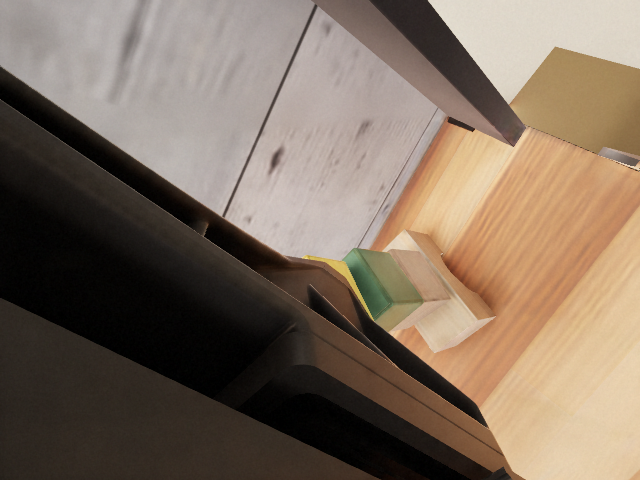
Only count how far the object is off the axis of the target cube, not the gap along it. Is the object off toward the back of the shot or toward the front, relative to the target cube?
Toward the back
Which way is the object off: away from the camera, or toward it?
away
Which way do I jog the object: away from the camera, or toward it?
toward
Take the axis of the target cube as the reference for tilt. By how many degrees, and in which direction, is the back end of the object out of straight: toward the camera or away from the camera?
12°, toward the camera
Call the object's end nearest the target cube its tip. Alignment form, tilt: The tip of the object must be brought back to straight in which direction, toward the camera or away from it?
The tip must be brought back 12° toward the camera.
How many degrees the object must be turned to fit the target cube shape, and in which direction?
9° counterclockwise
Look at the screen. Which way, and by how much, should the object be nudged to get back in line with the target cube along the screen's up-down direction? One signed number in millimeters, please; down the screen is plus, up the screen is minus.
-5.3 mm
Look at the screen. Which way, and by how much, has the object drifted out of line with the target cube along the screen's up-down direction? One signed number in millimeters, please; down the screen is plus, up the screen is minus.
+5.3 mm
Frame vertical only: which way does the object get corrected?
Toward the top
